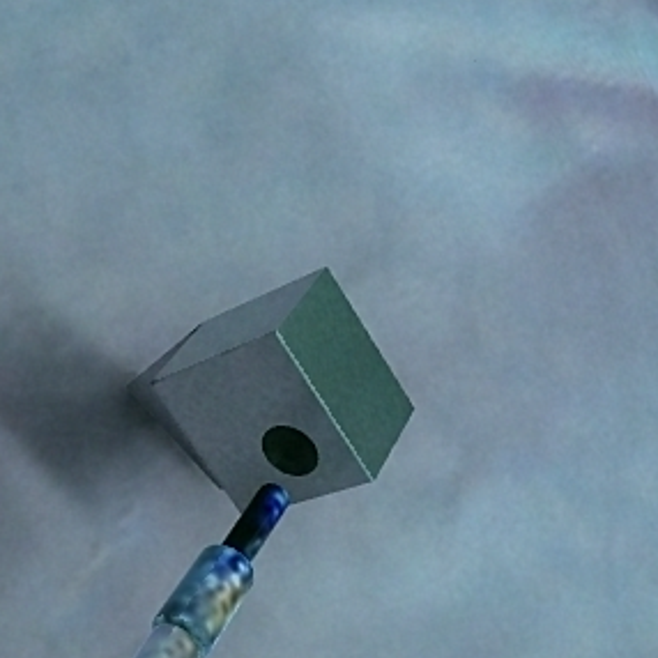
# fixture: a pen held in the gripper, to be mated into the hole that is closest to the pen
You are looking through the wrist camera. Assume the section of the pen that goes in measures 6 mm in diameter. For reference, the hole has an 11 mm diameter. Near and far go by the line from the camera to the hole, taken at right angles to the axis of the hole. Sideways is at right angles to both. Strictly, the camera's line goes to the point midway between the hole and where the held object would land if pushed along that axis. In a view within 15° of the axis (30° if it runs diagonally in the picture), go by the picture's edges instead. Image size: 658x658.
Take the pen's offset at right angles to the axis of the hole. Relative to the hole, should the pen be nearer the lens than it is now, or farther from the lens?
Nearer
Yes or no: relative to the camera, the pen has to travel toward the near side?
Yes
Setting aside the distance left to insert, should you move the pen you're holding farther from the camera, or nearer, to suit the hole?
Nearer
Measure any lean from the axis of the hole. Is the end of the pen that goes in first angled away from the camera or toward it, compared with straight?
toward
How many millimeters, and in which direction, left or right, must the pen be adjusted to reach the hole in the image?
2.2 mm, left
